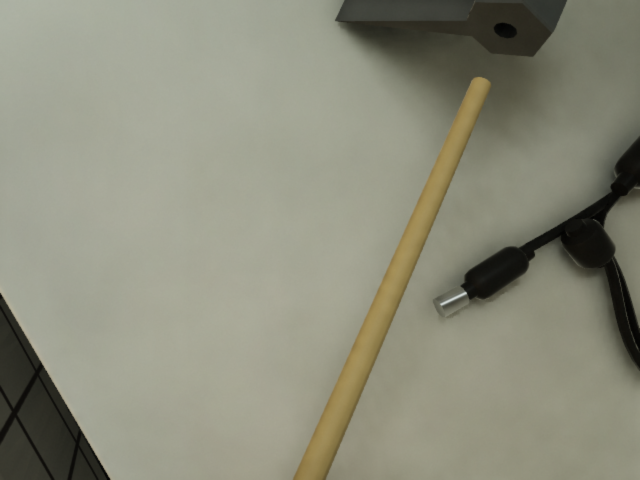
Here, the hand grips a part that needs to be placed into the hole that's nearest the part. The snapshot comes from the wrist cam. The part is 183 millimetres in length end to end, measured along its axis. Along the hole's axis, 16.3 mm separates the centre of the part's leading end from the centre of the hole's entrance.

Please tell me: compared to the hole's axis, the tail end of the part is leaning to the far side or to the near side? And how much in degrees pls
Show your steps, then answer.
If it were straight, the part would be seen about 61° from end-on
It's seen about 56° from end-on
Its tail end leans 61 - 56 = 5° to the near side, so its leading end points to the far side
Final answer: 5° to the near side
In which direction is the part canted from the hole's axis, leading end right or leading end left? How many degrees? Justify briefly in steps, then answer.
Leading end at (481, 83)
50 mm back along its center line: (392, 288)
If it were straight, that would be at (389, 290)
The difference has a component of 1.3 px right
At about 4.96 px/mm, that's 1.3 / 4.96 = 0.3 mm
Its tail end leans asin(0.3 / 50) = 0° that way
Final answer: 0°
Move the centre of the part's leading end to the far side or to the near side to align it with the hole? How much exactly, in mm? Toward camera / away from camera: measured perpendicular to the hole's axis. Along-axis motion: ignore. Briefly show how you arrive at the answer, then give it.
Leading end at (481, 83), hole at (505, 30)
Gap along the axis ≈ 16.3 mm
Pushed straight in, it lands at (509, 20)
Its miss has a component of 11.1 px to the near side
Scale that way ≈ 2.84 px/mm
Offset = 11.1 / 2.84 = 3.9 mm
Final answer: 3.9 mm to the far side
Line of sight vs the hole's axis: 56°
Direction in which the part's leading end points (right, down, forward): [0.42, -0.88, 0.20]
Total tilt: 5°
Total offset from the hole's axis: 3.9 mm
